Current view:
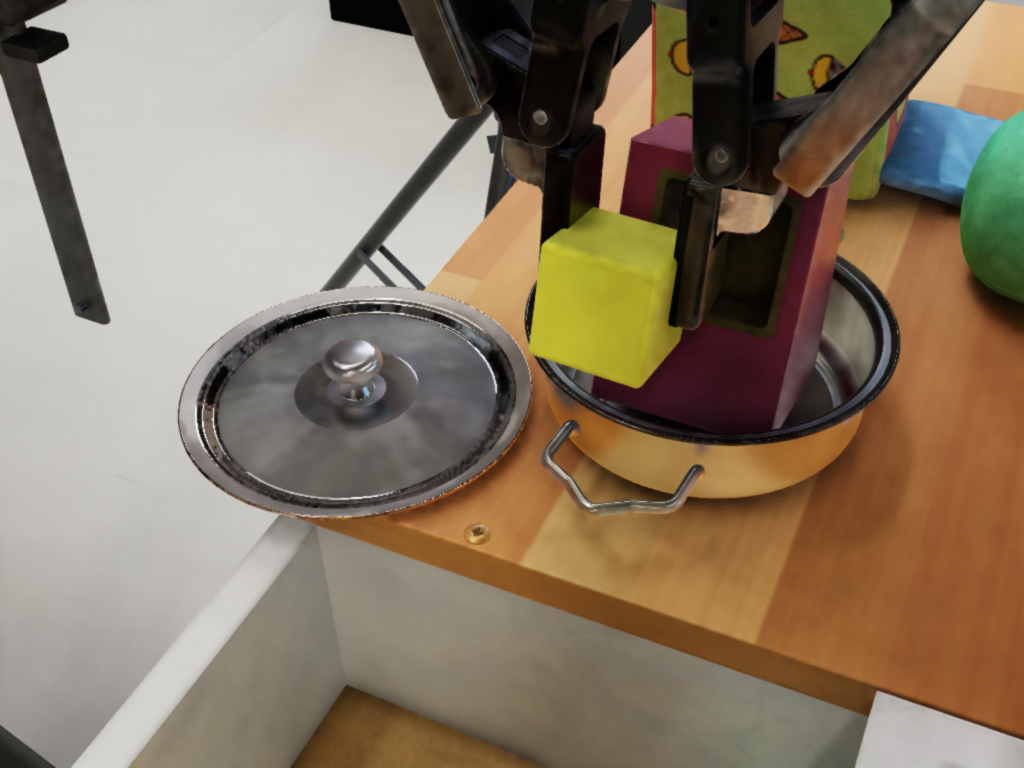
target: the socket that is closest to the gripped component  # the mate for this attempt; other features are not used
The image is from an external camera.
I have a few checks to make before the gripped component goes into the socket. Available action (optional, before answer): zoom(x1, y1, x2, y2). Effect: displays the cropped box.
zoom(400, 60, 840, 500)
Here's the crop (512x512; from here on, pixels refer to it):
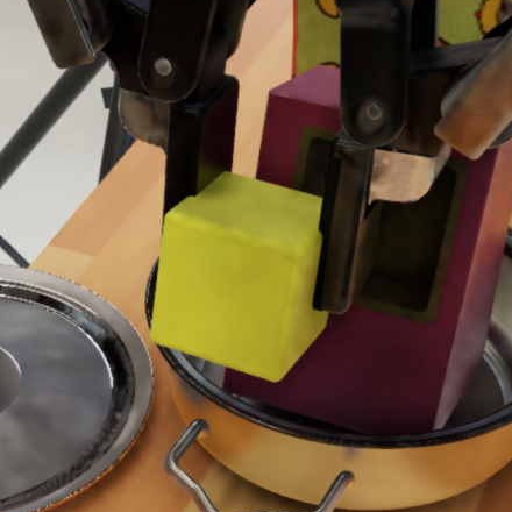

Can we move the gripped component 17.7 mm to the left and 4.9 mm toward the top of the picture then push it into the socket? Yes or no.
No. That move goes the wrong way. Tilt the gripped component's tail end 5° toward the top of the picture, pivoting on its leading end. Shift the gripped component 17.7 mm to the right and 4.9 mm toward the top of the picture. Then push it straight in.

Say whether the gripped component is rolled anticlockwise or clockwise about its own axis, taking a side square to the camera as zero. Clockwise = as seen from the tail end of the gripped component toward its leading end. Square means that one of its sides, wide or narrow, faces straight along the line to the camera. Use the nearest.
anticlockwise

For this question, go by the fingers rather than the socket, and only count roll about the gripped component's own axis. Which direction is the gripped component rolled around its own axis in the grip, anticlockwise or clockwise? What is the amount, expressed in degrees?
1° clockwise

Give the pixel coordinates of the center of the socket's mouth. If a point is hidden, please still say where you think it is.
(368, 225)

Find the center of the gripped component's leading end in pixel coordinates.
(274, 248)

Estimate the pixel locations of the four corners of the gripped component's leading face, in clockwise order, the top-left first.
(221, 167), (351, 203), (326, 329), (203, 291)

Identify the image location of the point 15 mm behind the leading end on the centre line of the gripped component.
(248, 274)

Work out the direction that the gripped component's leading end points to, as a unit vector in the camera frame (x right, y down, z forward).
[0.44, -0.42, 0.80]

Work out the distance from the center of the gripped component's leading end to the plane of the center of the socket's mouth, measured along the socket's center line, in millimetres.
9.1

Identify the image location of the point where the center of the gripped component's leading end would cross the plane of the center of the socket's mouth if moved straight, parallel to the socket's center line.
(288, 237)
